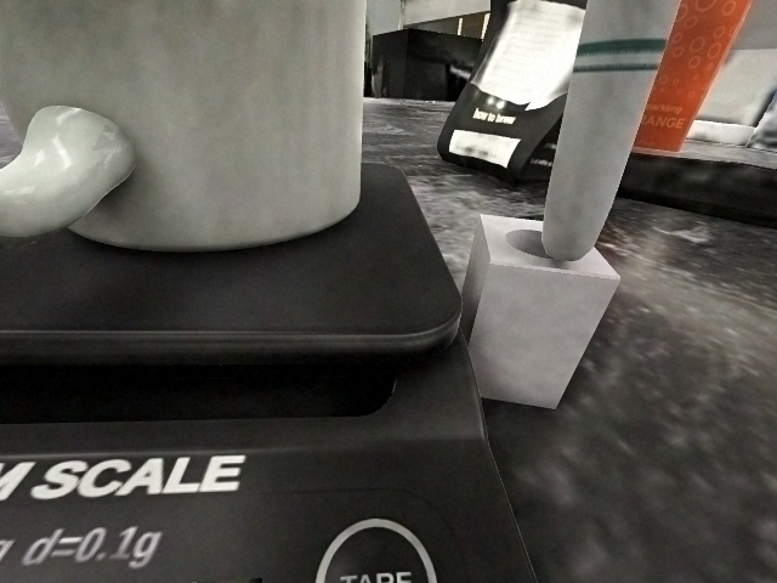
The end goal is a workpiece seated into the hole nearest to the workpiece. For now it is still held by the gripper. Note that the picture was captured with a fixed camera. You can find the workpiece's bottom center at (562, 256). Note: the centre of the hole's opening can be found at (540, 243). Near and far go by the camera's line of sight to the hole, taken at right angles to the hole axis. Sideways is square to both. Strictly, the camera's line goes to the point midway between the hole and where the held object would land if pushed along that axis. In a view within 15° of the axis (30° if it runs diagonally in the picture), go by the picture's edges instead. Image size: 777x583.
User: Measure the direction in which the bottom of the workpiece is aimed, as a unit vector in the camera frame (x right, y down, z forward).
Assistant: [0.02, 0.85, 0.52]
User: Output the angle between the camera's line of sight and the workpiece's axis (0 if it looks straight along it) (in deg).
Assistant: 67°
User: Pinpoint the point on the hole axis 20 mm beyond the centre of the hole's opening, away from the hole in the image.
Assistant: (574, 142)
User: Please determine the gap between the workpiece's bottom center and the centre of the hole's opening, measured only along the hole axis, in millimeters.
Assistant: 1.0 mm
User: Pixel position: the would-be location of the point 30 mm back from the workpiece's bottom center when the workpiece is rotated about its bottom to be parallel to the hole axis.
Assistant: (634, 70)
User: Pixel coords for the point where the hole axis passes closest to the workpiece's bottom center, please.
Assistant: (542, 238)
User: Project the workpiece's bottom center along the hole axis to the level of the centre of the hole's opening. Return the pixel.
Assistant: (561, 261)
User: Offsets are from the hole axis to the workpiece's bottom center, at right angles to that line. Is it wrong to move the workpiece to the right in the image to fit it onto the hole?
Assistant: Yes
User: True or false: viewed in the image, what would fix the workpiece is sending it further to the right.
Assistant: False
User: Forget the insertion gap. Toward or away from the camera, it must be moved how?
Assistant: Away from the camera
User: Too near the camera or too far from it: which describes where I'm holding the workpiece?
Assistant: Too near the camera.
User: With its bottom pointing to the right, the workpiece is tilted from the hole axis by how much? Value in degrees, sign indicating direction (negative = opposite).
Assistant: 5
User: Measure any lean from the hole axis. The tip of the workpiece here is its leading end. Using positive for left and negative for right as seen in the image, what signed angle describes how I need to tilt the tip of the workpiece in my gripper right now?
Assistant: 5°
